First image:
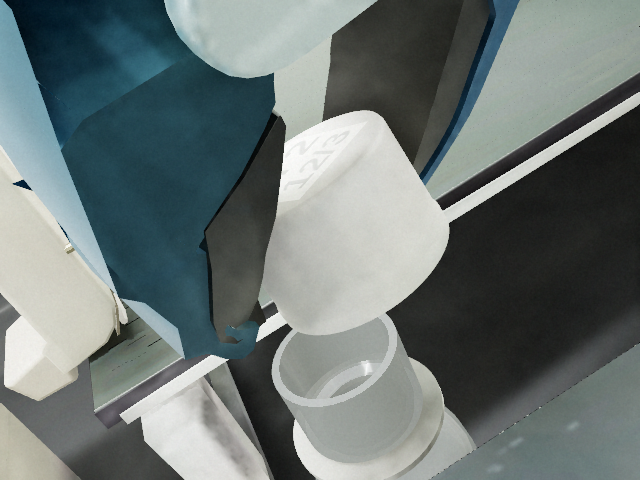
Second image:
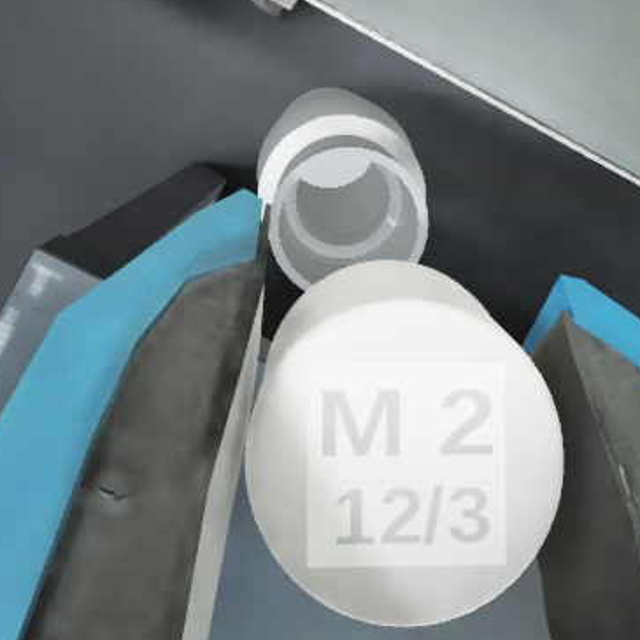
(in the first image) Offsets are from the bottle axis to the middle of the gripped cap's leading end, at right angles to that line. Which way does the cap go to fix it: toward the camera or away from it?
Away from the camera, 12 mm.
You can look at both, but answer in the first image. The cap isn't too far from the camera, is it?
No, it isn't.
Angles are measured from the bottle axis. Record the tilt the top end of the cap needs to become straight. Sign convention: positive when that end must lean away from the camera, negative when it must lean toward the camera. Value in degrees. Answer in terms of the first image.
-7°
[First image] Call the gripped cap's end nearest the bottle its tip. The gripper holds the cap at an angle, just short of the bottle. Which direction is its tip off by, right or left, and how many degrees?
Right, 9 degrees
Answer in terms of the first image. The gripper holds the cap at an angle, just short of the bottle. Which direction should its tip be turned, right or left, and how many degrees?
Left, 9 degrees
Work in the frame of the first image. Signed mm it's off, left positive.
-15 mm
